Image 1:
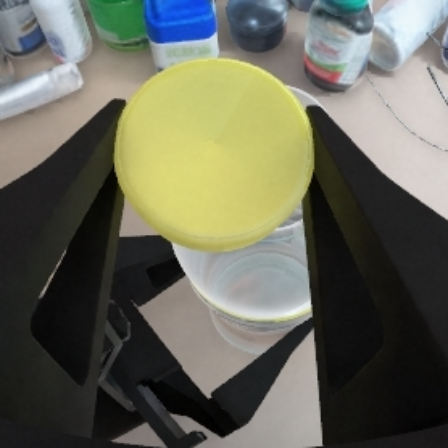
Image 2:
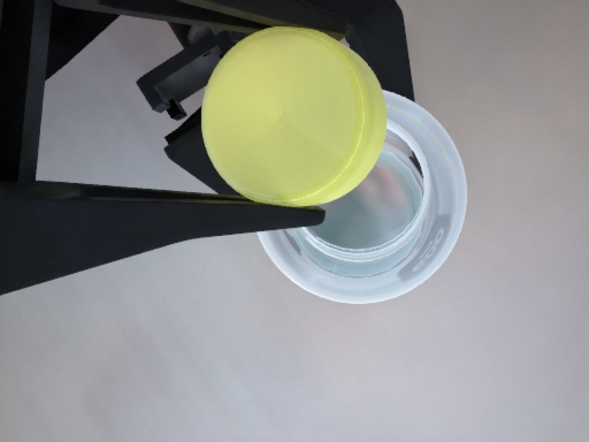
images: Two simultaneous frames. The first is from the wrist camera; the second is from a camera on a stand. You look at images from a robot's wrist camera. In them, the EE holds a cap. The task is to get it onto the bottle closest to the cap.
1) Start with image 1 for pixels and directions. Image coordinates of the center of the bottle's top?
[267, 135]

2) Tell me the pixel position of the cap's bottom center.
[213, 165]

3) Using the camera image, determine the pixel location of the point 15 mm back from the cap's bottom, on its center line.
[214, 148]

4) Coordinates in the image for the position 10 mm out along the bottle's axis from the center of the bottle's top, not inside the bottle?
[266, 115]

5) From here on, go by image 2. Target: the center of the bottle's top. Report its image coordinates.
[358, 183]

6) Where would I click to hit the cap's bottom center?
[305, 121]

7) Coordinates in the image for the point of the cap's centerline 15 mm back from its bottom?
[285, 117]

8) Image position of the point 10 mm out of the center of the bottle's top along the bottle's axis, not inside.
[358, 180]

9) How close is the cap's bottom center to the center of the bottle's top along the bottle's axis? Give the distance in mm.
11.1 mm

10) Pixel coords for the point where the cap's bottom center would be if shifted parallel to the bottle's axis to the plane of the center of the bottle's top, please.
[308, 128]

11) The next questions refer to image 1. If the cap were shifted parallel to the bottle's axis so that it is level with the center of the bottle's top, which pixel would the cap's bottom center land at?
[218, 185]

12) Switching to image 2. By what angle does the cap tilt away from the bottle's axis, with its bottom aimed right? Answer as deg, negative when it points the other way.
14

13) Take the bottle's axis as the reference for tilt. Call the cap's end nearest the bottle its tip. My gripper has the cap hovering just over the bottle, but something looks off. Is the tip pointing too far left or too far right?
Too far right.

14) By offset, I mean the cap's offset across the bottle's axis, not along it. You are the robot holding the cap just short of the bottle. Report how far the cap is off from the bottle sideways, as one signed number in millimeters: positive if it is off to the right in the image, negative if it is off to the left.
-13.0 mm

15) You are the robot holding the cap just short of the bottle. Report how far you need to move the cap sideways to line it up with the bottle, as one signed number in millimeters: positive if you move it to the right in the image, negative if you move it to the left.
+13.0 mm

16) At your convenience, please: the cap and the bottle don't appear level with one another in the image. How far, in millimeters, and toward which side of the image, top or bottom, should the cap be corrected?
Toward the bottom, 14.6 mm

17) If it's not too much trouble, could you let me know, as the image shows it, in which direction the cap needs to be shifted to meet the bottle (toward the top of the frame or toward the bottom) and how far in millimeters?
Toward the bottom of the frame, 14.6 mm

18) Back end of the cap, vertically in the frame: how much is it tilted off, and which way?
4°, down

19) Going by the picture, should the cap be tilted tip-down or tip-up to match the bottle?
tip-down

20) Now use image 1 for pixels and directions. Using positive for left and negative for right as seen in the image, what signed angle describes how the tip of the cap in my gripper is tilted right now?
5°

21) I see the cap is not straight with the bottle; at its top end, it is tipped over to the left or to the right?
It is tipped to the right.
